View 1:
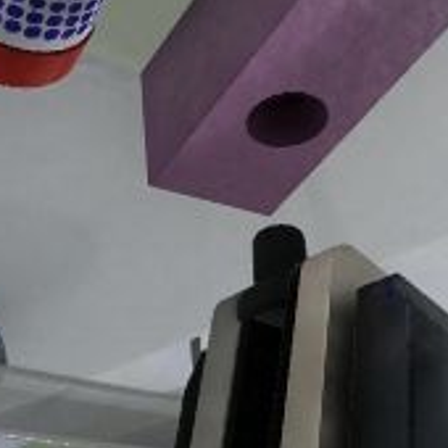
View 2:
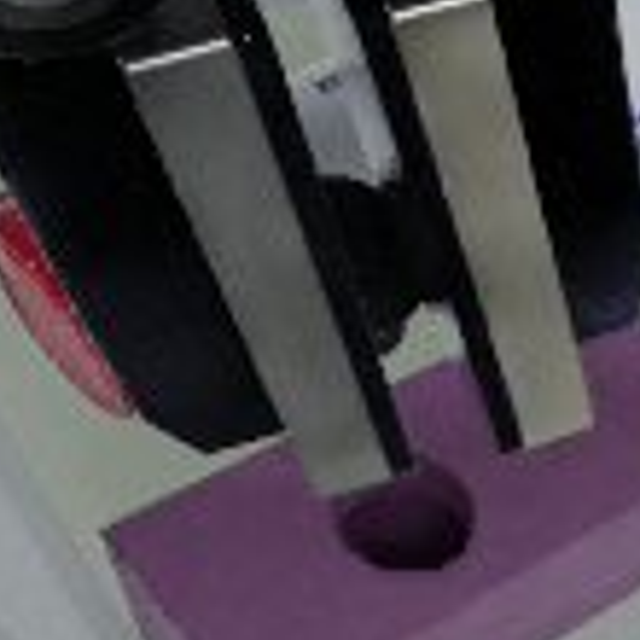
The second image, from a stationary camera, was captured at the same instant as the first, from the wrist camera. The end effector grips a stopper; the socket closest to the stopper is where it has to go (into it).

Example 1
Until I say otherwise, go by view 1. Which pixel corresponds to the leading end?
(277, 234)
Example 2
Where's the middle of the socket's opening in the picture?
(287, 120)
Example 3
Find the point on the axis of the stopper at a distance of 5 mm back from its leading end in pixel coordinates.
(281, 273)
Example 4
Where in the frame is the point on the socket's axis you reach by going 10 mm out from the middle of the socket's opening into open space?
(299, 180)
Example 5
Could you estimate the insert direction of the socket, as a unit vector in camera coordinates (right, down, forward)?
[-0.16, -0.72, 0.67]
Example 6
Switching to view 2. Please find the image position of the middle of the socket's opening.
(403, 512)
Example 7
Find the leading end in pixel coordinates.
(362, 328)
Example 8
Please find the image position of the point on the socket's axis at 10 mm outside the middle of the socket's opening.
(402, 454)
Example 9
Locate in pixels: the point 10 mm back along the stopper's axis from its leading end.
(343, 251)
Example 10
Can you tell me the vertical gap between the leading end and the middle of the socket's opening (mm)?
19.9 mm
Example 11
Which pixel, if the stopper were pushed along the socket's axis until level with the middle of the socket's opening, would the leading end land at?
(369, 460)
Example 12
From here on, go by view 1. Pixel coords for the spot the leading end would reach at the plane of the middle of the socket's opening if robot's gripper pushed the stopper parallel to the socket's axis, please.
(255, 107)
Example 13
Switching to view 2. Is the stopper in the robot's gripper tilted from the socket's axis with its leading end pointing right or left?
Right
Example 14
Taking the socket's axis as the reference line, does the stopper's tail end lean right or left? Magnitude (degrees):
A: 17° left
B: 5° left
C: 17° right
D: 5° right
B
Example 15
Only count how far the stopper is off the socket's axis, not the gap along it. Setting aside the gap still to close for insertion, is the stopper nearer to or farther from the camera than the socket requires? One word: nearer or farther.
farther
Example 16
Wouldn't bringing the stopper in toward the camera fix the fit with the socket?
Yes
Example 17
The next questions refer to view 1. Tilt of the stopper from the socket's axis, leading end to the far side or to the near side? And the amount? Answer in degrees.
Near side, 4°
